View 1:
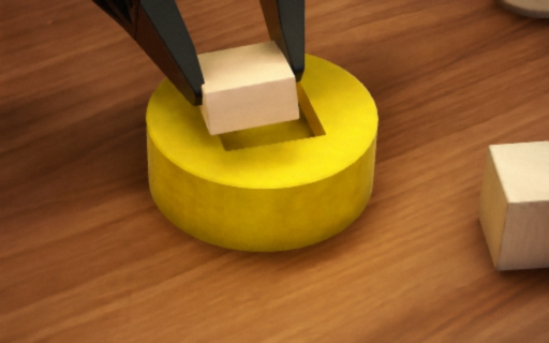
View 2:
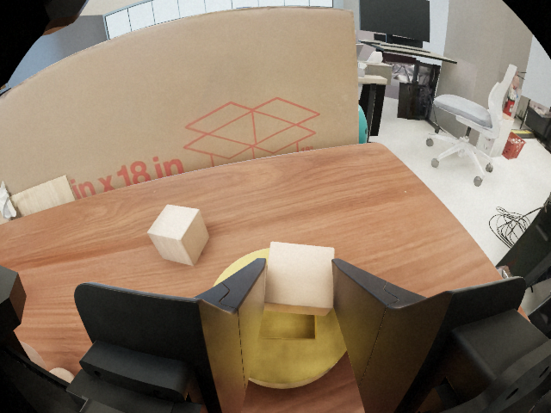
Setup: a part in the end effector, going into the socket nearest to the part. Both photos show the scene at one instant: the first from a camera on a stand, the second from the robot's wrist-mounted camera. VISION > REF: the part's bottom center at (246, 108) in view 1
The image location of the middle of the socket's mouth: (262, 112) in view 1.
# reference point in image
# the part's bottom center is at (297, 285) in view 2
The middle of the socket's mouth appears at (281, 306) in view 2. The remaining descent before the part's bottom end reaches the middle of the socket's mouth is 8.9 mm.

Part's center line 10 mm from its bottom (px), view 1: (243, 80)
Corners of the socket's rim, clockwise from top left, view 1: (199, 91), (297, 76), (326, 134), (225, 151)
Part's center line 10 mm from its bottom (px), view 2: (299, 278)
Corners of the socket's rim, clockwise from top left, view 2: (250, 276), (315, 278), (316, 339), (242, 336)
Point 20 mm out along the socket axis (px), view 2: (279, 287)
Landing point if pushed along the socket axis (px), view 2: (296, 293)
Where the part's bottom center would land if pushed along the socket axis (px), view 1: (246, 129)
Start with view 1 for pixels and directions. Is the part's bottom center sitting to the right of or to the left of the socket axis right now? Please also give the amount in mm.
Left, 5.1 mm
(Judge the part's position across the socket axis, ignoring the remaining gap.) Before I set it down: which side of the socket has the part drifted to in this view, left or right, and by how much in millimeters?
Left, 5.1 millimeters
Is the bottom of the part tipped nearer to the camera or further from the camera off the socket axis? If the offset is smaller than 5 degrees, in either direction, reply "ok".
Nearer
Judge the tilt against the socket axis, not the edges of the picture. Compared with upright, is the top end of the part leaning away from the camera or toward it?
away
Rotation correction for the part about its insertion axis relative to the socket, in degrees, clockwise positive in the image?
-4
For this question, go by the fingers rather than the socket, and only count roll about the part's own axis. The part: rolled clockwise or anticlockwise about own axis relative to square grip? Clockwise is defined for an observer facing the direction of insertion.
Clockwise
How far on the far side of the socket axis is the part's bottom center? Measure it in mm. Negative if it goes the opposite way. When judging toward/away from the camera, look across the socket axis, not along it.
-9.3
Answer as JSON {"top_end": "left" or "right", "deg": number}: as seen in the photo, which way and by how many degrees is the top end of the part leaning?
{"top_end": "left", "deg": 7}
